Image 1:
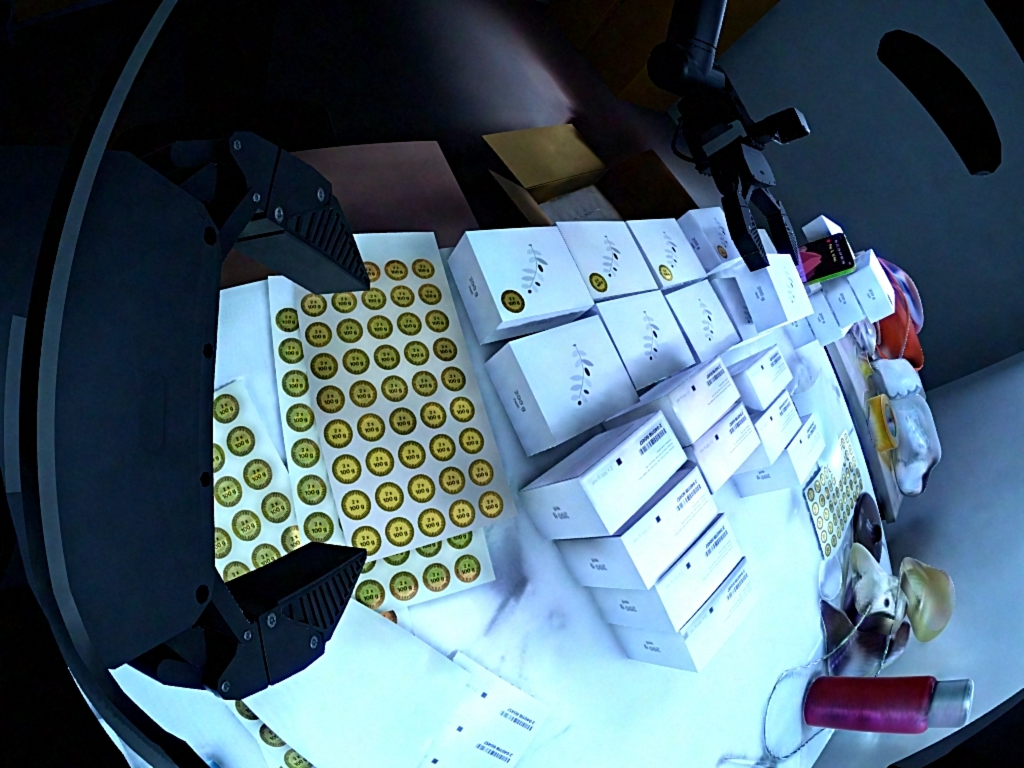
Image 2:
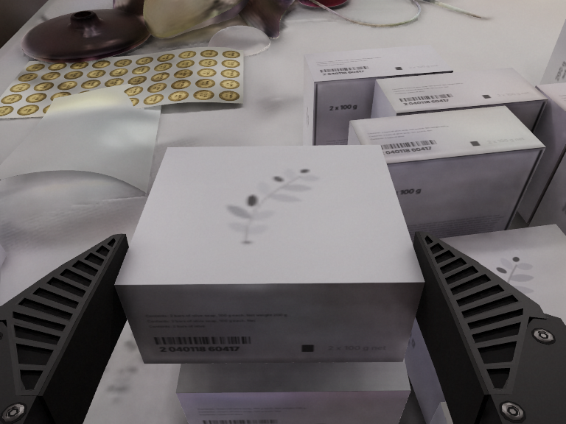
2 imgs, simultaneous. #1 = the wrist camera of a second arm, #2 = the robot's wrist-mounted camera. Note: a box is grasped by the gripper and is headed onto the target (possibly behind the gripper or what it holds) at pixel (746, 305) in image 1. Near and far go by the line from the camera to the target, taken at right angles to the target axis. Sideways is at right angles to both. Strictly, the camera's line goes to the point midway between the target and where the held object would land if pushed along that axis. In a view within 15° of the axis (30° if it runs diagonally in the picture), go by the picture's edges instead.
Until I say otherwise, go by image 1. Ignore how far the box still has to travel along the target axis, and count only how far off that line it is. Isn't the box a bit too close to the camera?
No
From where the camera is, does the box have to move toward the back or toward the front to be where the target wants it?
front
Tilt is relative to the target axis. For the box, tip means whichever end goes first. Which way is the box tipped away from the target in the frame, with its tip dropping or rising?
rising
